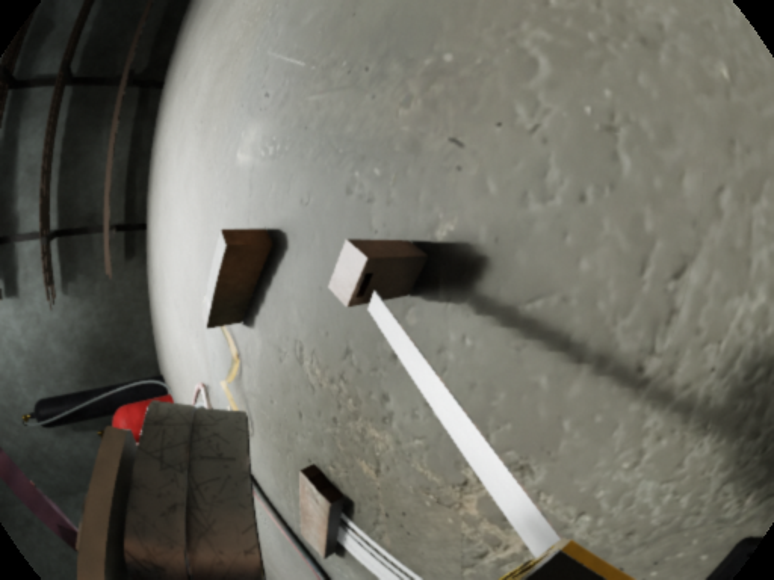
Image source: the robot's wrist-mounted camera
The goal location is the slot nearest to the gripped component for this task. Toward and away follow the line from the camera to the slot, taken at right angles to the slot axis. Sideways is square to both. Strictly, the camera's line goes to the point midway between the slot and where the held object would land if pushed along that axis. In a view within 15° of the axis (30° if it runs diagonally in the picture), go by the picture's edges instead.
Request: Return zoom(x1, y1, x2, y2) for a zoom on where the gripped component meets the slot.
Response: zoom(290, 210, 450, 370)
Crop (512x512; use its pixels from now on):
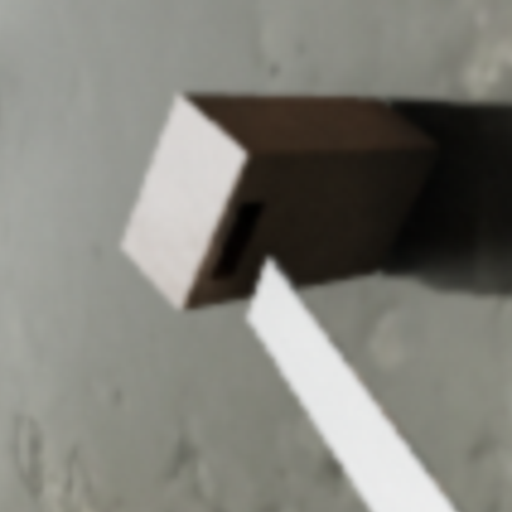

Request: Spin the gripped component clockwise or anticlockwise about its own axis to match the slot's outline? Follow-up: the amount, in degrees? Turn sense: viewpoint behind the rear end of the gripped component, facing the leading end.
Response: Unclear from this view: probably between 5° clockwise and 25° anticlockwise. I'd look again from closer, or from another side.

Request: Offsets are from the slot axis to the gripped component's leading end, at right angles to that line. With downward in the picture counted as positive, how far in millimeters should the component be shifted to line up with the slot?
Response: -3 mm

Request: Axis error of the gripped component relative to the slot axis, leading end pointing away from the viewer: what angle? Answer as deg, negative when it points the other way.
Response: +24

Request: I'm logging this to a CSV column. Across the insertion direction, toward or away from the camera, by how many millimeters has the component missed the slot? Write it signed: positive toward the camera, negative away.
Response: -6

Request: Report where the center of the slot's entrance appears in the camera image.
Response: x=237, y=241

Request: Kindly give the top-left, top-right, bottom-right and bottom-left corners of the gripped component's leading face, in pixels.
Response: x=267, y=257, x=276, y=258, x=255, y=319, x=247, y=318

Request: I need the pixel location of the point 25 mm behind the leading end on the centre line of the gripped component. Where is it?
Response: x=308, y=356

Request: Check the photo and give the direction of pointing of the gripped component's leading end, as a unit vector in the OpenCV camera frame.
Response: [-0.38, -0.47, 0.80]

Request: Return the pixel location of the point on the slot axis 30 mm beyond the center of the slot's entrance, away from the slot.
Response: x=334, y=334

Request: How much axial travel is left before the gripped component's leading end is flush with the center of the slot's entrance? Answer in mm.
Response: 9 mm

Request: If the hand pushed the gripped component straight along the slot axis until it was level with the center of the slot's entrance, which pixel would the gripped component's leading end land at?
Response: x=236, y=263

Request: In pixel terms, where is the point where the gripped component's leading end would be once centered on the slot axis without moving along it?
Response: x=263, y=266
